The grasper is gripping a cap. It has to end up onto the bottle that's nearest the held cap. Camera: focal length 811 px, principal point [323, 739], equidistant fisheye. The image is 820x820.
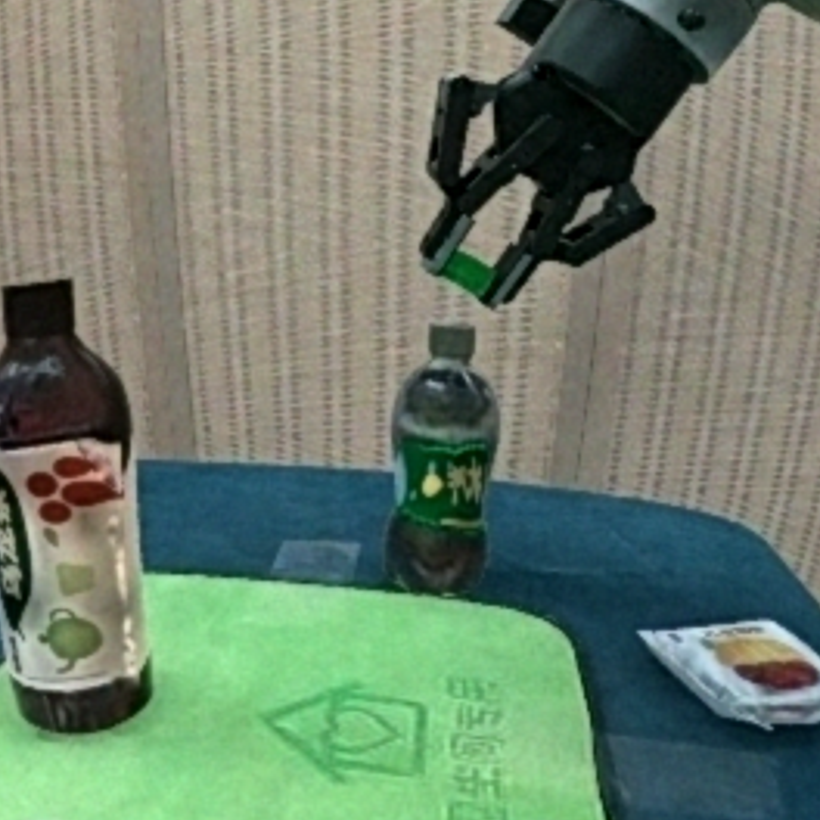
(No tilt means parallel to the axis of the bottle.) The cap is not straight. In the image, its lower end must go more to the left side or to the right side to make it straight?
right
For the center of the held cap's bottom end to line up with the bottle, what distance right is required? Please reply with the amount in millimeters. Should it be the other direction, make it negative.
-0.4
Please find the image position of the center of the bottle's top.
[453, 324]
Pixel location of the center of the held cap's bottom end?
[456, 284]
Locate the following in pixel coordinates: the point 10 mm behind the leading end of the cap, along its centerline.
[465, 269]
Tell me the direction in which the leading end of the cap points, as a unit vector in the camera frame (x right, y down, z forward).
[-0.46, 0.71, 0.53]
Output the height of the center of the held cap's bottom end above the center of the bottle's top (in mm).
23.0
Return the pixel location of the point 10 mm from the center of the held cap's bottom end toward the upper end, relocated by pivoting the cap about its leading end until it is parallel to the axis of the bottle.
[457, 266]
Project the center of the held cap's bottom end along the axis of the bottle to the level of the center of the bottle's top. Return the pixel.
[453, 324]
